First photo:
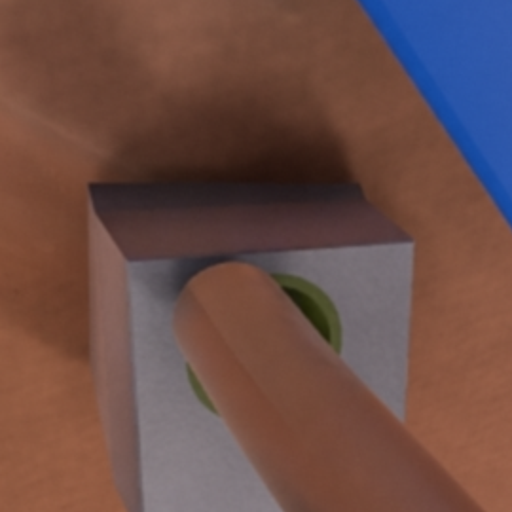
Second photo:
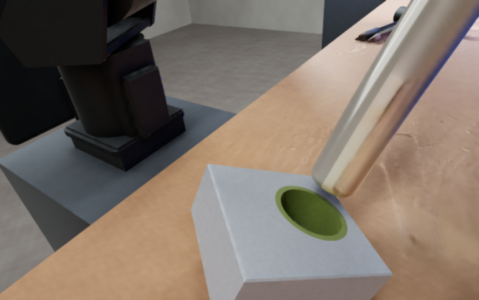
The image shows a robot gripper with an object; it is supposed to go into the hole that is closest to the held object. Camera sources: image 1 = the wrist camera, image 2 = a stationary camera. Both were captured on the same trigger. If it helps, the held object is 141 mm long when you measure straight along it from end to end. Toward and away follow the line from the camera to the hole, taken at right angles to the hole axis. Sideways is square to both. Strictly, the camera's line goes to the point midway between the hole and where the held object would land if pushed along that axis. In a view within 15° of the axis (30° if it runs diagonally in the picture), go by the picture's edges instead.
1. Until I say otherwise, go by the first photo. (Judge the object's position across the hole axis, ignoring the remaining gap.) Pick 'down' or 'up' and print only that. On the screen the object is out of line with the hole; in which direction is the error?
up
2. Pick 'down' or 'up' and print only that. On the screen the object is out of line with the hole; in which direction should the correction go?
down
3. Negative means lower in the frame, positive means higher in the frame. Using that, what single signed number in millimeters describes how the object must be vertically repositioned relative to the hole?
-11.5 mm
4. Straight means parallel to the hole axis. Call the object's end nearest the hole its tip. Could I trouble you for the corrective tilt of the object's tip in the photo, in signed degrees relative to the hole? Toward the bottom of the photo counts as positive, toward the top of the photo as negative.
-3°
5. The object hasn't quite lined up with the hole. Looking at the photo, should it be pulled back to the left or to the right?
It should be pulled back to the right.
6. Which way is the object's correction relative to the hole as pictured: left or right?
Right
